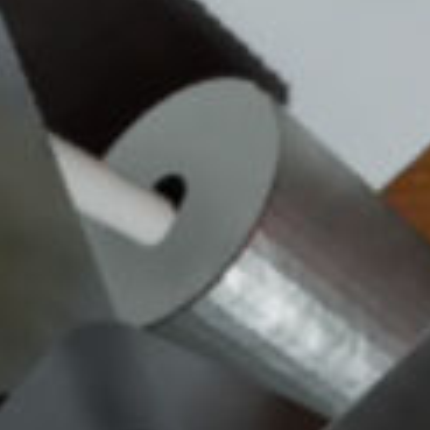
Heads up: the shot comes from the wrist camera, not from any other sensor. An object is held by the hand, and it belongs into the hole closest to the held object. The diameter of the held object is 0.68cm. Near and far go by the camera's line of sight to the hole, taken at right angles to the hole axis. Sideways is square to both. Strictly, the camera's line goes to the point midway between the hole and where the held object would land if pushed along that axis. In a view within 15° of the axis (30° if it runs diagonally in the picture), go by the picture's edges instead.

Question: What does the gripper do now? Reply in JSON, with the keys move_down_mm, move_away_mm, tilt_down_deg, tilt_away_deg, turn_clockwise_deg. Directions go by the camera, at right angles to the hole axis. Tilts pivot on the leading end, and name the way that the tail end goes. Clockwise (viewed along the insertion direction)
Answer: {"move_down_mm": -2.8, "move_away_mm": 9.9, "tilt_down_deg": -6, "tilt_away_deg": -1, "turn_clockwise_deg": 0}
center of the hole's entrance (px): (162, 200)
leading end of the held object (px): (158, 223)
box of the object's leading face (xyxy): [141, 199, 175, 246]
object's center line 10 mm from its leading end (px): (100, 191)
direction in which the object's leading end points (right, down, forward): [0.73, 0.39, 0.55]
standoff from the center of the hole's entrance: 5 mm
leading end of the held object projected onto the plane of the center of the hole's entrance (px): (183, 241)
